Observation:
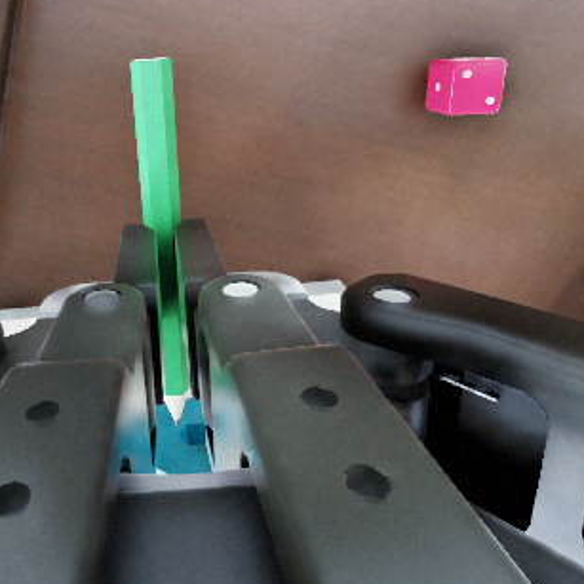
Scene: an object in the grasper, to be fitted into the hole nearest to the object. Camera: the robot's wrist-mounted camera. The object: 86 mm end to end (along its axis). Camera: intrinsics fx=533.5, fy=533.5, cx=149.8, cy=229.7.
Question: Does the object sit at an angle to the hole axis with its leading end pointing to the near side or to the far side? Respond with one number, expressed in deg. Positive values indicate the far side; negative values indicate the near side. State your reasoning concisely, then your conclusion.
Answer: Leading end at (177, 425)
50 mm back along its center line: (163, 234)
If it were straight, that would be at (162, 234)
The difference has a component of 0.1 px to the far side
At about 1.6 px/mm, that's 0.1 / 1.6 = 0.1 mm
Its back end leans asin(0.1 / 50) = 0° that way
So: 0

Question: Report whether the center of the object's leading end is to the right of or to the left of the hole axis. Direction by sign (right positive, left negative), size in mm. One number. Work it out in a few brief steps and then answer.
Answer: Leading end at (177, 425), hole at (195, 433)
Gap along the axis ≈ 7.1 mm
Pushed straight in, it lands at (179, 448)
Its miss has a component of 17.2 px left
Scale that way ≈ 3.95 px/mm
Offset = 17.2 / 3.95 = 4.4 mm
So: -4.4

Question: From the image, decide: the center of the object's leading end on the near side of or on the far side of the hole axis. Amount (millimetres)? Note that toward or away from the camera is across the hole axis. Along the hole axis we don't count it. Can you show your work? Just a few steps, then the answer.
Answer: Leading end at (177, 425), hole at (195, 433)
Gap along the axis ≈ 7.1 mm
Pushed straight in, it lands at (179, 448)
Its miss has a component of 14.1 px to the near side
Scale that way ≈ 2.79 px/mm
Offset = 14.1 / 2.79 = 5.1 mm
So: Near side, 5.1 mm

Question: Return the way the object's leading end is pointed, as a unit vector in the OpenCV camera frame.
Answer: [0.08, 0.94, 0.33]

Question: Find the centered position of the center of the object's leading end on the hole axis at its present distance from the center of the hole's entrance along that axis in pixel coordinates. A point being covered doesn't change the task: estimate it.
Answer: (193, 411)
